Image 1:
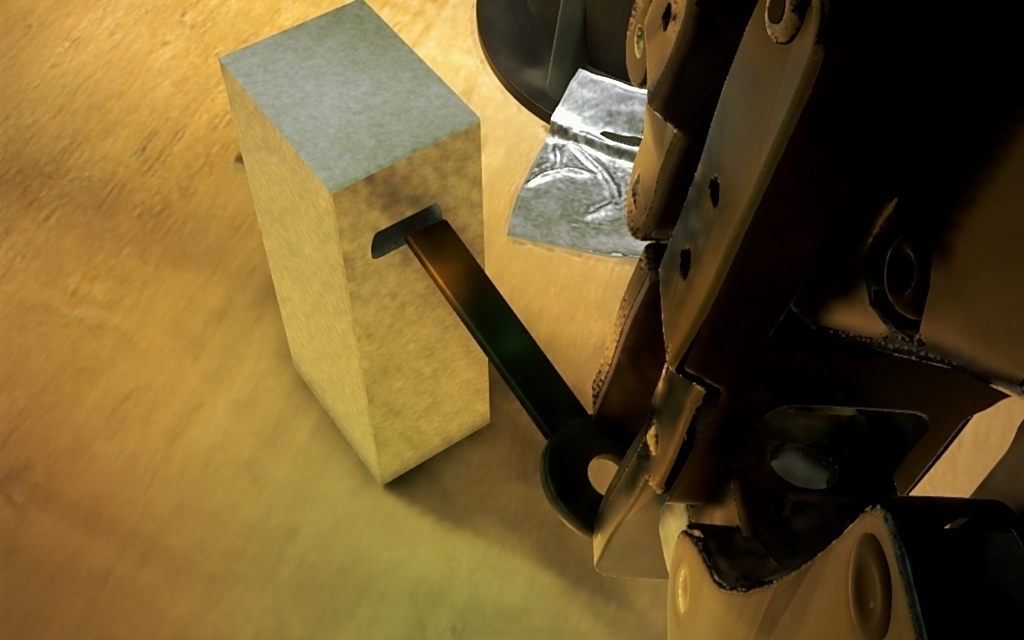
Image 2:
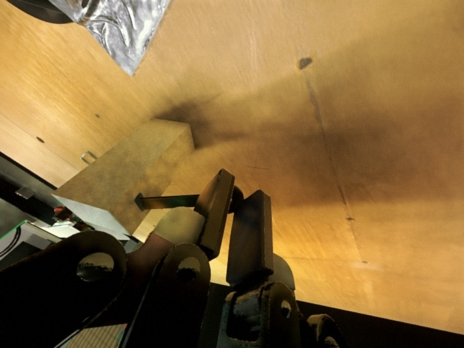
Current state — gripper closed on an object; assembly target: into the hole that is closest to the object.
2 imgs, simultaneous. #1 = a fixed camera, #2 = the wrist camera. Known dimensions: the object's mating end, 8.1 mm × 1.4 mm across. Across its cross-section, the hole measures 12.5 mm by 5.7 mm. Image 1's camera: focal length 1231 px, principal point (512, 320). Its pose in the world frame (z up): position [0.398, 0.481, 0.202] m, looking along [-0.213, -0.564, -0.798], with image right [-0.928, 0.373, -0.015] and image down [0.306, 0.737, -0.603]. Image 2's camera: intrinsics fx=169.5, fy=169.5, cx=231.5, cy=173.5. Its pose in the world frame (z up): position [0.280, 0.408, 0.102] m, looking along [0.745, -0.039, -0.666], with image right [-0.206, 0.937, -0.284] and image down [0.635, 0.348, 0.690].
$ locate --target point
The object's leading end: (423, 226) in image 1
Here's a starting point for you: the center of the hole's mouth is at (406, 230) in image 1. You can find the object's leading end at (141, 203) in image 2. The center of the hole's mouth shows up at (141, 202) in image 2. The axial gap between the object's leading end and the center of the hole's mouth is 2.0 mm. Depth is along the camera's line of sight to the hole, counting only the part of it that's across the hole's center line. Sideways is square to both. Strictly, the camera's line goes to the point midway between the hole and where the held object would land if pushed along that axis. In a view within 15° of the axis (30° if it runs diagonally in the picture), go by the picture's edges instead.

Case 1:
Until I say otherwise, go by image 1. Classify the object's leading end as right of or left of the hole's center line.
Right

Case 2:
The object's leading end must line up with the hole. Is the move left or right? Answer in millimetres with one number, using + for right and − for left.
-2.3

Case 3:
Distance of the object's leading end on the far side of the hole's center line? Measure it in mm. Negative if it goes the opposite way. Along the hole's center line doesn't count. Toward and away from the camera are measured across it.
-0.8

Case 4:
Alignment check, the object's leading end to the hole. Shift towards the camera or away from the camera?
Away

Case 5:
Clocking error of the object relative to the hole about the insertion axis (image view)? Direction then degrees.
CW 13 deg

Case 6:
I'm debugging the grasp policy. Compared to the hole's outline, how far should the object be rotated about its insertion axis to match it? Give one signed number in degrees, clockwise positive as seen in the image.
-13°

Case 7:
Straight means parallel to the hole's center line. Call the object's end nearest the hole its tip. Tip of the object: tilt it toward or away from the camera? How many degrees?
Away, 17°

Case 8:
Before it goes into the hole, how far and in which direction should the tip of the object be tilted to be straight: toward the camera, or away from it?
17° away from the camera

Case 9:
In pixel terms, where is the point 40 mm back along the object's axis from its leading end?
(586, 446)

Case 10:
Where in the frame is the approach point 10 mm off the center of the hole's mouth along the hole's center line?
(443, 273)

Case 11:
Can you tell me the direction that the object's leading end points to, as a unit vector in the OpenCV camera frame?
[-0.58, -0.78, 0.22]

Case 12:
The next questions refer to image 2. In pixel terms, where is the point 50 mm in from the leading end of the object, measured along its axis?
(234, 199)

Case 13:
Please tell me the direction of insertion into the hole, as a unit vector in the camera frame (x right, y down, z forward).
[-0.96, -0.20, 0.21]

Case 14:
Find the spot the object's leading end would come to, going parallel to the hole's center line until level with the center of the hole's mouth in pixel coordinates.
(138, 203)

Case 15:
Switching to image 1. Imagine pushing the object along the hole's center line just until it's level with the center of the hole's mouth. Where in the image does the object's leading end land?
(416, 218)

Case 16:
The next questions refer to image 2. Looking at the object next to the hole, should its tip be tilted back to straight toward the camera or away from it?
Its tip should be tilted back away from the camera.

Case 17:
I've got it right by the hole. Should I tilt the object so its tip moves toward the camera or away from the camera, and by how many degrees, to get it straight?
Tip away from the camera, 6°

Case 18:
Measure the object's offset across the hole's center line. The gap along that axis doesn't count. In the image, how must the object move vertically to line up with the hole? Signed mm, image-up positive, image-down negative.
+0.6 mm
